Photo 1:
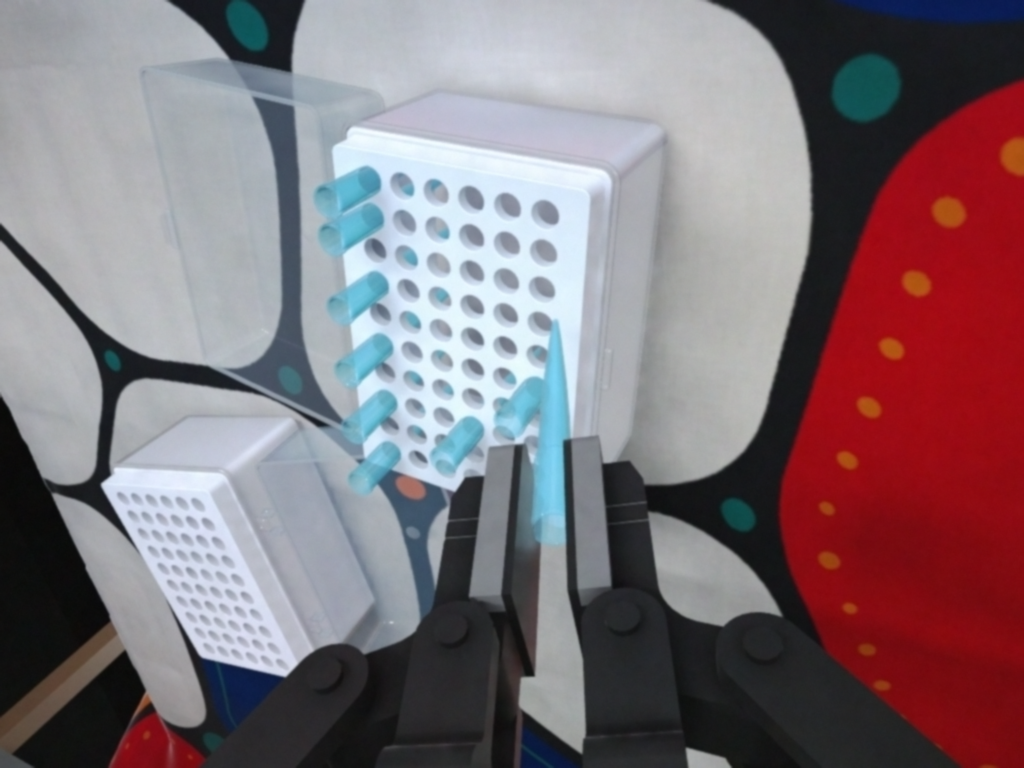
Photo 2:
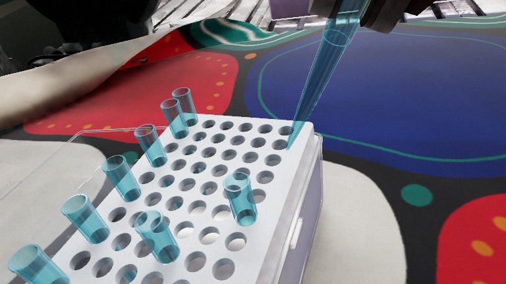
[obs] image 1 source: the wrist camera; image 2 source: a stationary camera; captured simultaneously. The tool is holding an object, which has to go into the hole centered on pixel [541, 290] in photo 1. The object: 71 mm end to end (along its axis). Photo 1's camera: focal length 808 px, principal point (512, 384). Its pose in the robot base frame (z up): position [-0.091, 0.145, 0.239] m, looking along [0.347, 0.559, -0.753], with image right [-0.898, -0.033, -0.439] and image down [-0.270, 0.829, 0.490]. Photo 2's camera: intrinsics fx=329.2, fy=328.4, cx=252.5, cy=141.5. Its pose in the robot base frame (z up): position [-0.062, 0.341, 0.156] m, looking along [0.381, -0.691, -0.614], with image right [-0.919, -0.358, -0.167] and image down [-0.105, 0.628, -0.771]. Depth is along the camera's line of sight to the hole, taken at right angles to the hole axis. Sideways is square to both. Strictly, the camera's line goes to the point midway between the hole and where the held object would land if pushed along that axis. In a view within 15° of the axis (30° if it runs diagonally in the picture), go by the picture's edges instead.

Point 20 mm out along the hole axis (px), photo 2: (265, 122)
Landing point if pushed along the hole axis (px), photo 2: (289, 166)
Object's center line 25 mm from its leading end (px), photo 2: (306, 105)

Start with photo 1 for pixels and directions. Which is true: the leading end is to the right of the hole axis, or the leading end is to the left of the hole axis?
Right

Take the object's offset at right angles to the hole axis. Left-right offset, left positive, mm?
-8.1 mm
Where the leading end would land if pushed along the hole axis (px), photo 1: (569, 306)
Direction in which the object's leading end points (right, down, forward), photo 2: [-0.19, 0.62, 0.76]
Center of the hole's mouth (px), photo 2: (272, 159)
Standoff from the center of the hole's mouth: 0.0092 m
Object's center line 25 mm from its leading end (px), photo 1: (554, 380)
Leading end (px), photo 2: (286, 149)
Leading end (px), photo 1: (555, 321)

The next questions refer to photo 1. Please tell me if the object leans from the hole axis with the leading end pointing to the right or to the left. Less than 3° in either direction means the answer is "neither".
Left

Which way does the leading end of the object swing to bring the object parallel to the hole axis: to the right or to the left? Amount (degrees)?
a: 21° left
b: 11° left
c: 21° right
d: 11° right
c
